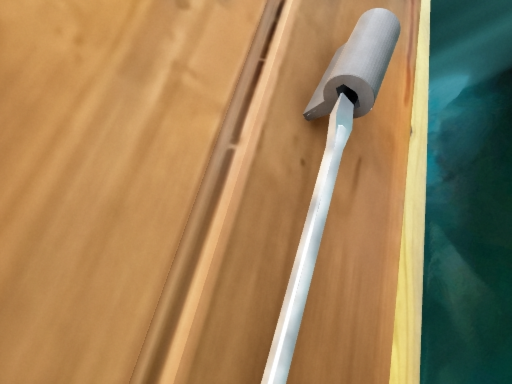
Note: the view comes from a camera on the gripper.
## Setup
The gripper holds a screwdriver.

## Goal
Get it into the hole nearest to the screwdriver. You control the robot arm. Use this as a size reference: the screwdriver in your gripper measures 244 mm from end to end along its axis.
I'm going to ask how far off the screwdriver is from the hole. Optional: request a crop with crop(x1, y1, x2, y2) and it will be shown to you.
crop(300, 60, 400, 160)
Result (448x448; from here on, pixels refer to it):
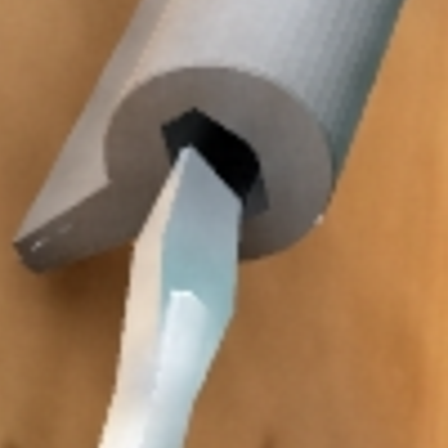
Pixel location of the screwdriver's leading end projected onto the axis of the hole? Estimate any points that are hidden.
x=209, y=182
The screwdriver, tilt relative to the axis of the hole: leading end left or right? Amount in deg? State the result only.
Left, 7°
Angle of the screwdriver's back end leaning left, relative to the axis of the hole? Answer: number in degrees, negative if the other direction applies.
-7
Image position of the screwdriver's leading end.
x=211, y=175
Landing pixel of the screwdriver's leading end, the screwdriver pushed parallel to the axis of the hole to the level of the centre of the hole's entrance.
x=217, y=161
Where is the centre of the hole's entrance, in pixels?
x=215, y=167
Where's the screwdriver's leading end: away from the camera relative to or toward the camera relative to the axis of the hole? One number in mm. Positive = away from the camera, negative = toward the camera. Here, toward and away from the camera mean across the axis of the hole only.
-0.7
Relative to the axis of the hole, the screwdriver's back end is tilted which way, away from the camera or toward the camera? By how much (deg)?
Away, 7°
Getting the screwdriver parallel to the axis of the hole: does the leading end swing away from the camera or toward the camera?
Away
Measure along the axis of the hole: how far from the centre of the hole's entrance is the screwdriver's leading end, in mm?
2.1 mm
